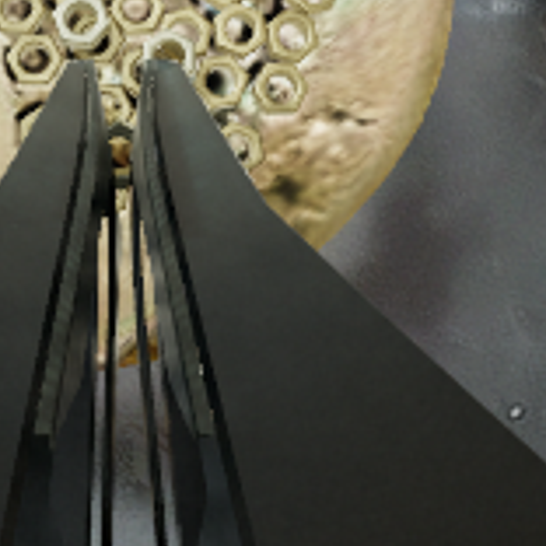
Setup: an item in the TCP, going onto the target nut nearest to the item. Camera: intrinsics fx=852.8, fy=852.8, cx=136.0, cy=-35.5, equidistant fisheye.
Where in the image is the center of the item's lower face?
(118, 149)

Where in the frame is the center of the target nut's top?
(105, 108)

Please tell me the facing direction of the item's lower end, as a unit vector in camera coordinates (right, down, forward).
[-0.02, -0.04, 1.00]

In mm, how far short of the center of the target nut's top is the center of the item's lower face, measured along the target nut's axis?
Hard to tell from nearly end-on: about 10 to 24 mm. A look from the side would settle it.

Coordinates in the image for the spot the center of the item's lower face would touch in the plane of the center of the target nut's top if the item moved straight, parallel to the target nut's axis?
(115, 163)

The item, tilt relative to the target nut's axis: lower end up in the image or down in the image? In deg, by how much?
Can't tell exactly from this view: probably between 42 degrees up and 8 degrees up. A closer look or another angle would help.

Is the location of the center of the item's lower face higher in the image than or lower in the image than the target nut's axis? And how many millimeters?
Lower, 8.4 mm

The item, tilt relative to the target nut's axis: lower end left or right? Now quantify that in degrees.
Unclear from this view: somewhere between 9 degrees left and 24 degrees right. A closer look or another angle would help.
